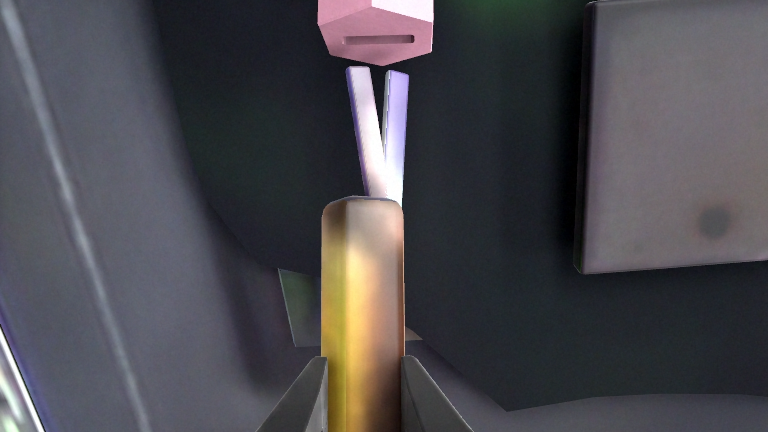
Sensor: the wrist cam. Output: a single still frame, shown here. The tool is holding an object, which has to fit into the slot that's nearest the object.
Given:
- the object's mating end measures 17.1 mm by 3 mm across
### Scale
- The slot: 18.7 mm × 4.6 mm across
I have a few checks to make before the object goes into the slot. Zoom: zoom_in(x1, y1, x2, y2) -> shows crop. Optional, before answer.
zoom_in(130, 0, 510, 380)
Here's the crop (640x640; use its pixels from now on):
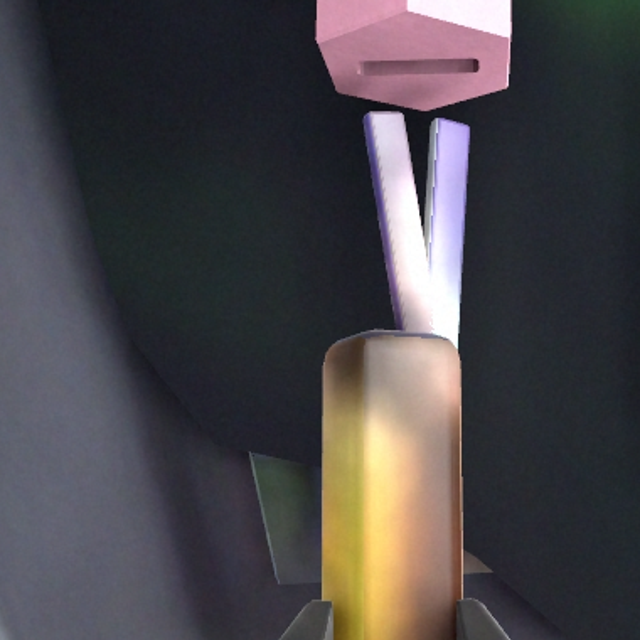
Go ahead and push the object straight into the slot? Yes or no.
No. Roll the object 30 deg anticlockwise, as seen from its rear end. Then push it straight in.
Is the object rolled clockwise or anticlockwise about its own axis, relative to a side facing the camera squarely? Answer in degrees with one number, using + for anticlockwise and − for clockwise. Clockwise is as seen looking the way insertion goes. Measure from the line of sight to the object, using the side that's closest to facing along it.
-26
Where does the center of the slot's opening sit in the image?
(417, 67)
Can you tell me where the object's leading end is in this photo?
(417, 115)
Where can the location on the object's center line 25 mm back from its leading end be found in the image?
(417, 278)
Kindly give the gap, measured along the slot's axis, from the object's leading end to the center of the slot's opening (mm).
7
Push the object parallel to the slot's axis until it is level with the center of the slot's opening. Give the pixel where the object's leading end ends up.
(418, 68)
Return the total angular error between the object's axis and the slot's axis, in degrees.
1
